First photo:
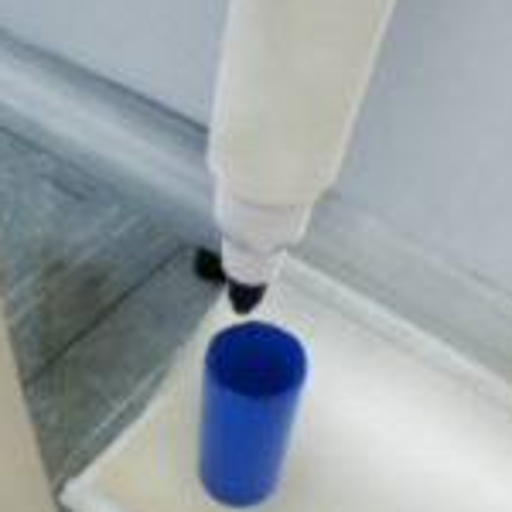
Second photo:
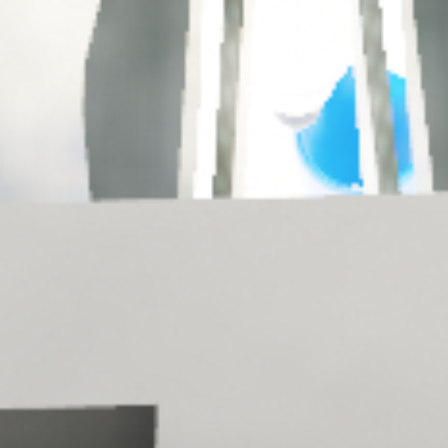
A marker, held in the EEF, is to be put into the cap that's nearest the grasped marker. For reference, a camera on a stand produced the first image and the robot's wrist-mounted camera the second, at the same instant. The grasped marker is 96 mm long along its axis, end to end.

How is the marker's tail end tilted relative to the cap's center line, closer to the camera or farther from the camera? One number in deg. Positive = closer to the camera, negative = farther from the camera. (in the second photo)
-1
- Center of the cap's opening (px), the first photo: (255, 360)
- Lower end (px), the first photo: (241, 311)
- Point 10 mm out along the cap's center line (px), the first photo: (265, 292)
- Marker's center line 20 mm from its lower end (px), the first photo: (271, 164)
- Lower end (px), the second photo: (296, 120)
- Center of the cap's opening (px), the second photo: (362, 127)
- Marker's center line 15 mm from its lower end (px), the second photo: (294, 33)
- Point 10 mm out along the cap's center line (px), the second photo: (356, 74)
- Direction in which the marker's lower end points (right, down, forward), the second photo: [0.02, 0.55, 0.84]
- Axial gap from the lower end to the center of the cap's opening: 2.0 mm
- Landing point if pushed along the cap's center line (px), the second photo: (298, 130)
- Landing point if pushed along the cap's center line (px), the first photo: (240, 324)
